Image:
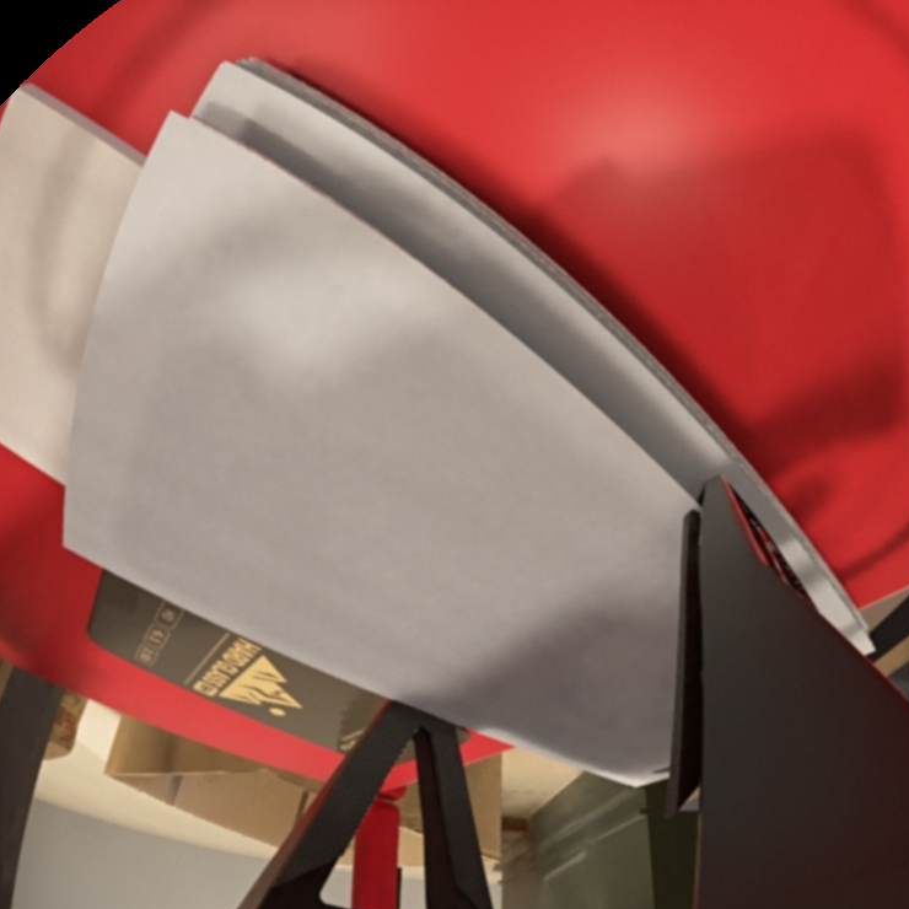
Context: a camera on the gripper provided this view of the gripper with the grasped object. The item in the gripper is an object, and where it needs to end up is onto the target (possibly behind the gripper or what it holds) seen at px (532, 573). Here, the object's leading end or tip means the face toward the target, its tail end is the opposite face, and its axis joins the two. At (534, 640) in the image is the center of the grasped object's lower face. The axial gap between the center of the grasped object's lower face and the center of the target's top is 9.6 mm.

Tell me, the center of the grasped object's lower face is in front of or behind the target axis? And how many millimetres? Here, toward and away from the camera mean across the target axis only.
9 mm behind
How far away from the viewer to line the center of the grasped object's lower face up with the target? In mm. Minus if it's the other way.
-9
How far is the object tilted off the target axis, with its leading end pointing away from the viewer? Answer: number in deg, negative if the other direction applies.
0
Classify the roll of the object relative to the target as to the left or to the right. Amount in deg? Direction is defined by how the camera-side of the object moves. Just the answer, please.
1° right
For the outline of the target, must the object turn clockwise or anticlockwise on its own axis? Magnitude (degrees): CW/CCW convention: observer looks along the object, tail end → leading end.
1° anticlockwise
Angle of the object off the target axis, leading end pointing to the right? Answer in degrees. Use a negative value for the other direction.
1
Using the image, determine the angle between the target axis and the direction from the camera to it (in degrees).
50
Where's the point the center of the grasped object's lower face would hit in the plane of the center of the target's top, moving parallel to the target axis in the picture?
(535, 600)
